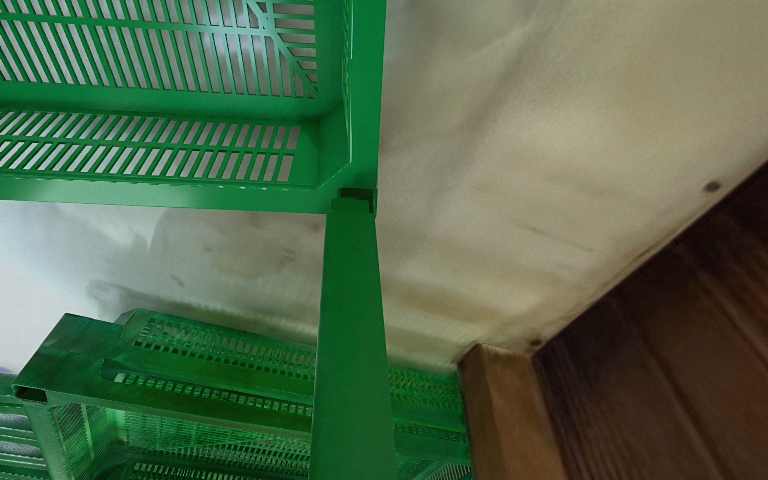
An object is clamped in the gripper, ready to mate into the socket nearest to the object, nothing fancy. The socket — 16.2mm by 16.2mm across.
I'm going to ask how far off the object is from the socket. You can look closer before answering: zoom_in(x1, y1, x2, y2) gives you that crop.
zoom_in(260, 170, 420, 330)
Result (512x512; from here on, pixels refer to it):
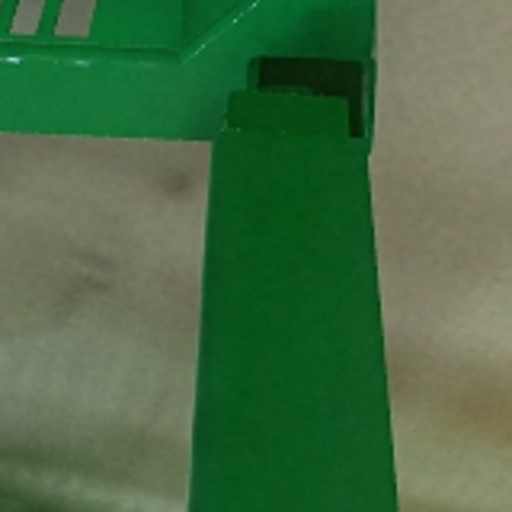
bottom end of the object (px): x=282, y=140
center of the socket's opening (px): x=306, y=107
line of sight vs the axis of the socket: 36°
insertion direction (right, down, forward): [0.00, -0.65, 0.76]
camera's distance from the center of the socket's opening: 18.1 cm
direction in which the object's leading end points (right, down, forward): [-0.07, -0.64, 0.76]
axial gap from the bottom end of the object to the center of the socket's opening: 9 mm
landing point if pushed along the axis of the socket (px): x=286, y=102
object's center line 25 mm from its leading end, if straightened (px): x=269, y=267
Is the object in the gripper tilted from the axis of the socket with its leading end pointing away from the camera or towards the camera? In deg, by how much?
1° away
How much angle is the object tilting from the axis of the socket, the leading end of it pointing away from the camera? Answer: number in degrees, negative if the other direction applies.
1
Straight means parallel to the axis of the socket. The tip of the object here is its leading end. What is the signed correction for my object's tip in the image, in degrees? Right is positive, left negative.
4°
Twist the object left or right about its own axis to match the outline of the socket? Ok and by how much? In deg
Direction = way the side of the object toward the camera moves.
5° left
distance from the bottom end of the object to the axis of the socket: 3 mm
